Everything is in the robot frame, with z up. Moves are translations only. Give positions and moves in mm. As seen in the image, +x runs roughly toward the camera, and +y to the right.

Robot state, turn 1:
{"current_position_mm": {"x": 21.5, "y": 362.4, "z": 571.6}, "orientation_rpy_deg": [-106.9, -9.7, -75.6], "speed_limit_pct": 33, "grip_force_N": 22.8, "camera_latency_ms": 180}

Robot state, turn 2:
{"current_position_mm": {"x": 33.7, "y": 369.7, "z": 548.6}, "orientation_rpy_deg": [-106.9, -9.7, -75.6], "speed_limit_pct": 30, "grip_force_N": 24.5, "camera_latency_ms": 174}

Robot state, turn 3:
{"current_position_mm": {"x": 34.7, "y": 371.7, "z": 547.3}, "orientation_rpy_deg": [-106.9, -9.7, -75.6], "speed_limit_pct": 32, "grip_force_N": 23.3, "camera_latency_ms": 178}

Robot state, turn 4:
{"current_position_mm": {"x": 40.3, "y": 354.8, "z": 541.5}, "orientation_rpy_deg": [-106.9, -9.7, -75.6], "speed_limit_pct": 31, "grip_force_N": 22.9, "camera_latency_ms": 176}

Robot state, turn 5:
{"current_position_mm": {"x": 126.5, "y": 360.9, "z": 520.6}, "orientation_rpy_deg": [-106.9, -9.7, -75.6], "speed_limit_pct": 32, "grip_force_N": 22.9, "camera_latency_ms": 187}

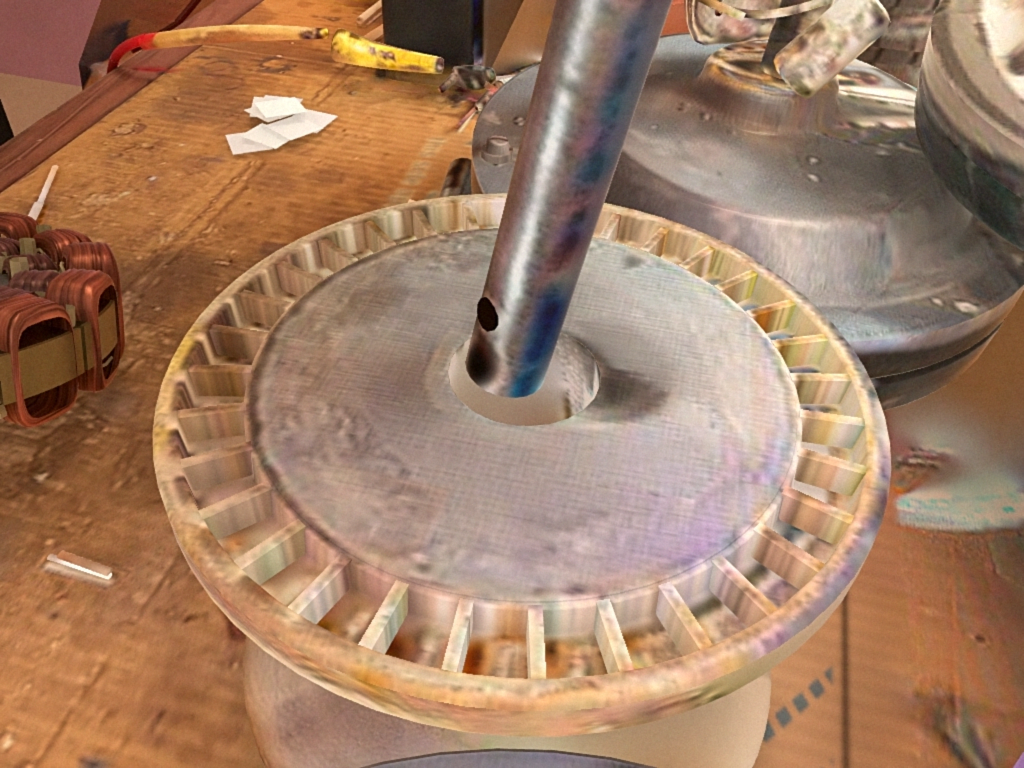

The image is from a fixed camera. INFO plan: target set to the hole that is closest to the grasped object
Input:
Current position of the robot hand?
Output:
{"x": 126.5, "y": 360.9, "z": 520.6}

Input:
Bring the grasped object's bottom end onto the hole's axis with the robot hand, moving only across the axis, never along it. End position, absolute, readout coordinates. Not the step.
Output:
{"x": 122.0, "y": 364.6, "z": 520.6}
